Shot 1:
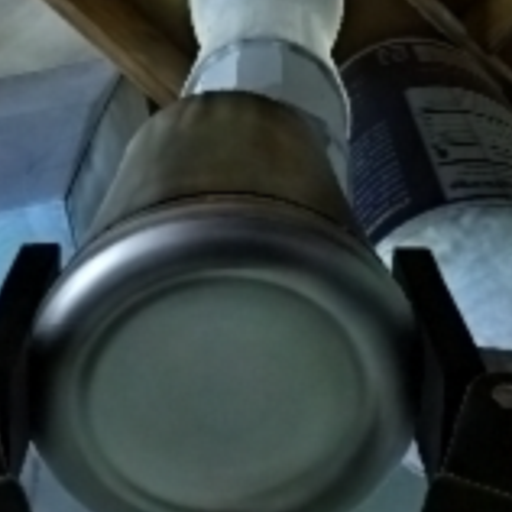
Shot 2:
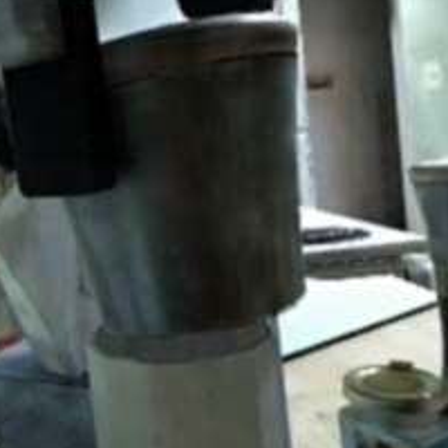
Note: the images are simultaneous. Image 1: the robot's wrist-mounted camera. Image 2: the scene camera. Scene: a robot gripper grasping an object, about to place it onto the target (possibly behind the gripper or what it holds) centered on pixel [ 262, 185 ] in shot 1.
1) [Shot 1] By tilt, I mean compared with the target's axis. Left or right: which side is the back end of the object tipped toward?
Right
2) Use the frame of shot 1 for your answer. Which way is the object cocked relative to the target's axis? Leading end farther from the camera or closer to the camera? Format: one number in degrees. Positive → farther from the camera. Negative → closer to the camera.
-4
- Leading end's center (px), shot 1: (226, 185)
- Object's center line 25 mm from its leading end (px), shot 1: (226, 256)
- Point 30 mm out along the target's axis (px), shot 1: (261, 259)
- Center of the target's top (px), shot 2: (175, 331)
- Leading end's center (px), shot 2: (200, 304)
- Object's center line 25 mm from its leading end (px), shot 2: (179, 203)
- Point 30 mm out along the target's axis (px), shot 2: (162, 204)
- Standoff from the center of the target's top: 4.6 mm
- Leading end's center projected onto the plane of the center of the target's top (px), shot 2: (202, 322)
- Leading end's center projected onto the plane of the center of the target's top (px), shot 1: (227, 175)
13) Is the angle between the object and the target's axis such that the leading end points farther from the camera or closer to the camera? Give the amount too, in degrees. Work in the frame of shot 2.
0°
